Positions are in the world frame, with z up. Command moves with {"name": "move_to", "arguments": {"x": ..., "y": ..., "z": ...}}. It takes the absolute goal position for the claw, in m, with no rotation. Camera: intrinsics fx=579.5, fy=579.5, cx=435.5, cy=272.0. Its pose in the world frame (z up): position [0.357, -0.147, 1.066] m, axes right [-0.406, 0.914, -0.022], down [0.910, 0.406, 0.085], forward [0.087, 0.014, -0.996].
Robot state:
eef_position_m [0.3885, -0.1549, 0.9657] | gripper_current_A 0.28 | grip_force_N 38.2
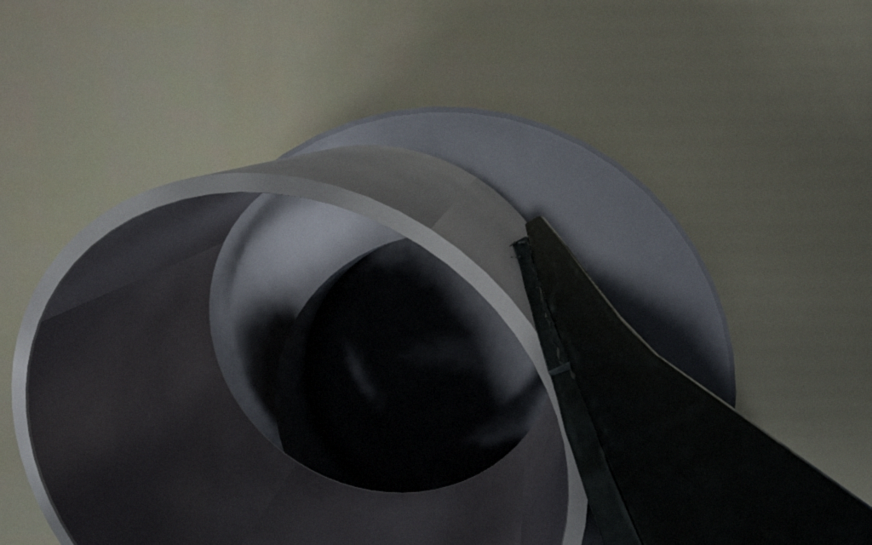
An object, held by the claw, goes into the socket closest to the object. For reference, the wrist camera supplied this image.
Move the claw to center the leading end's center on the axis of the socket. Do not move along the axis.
{"name": "move_to", "arguments": {"x": 0.3999, "y": -0.1344, "z": 0.9657}}
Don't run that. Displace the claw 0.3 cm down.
{"name": "move_to", "arguments": {"x": 0.3885, "y": -0.1549, "z": 0.9627}}
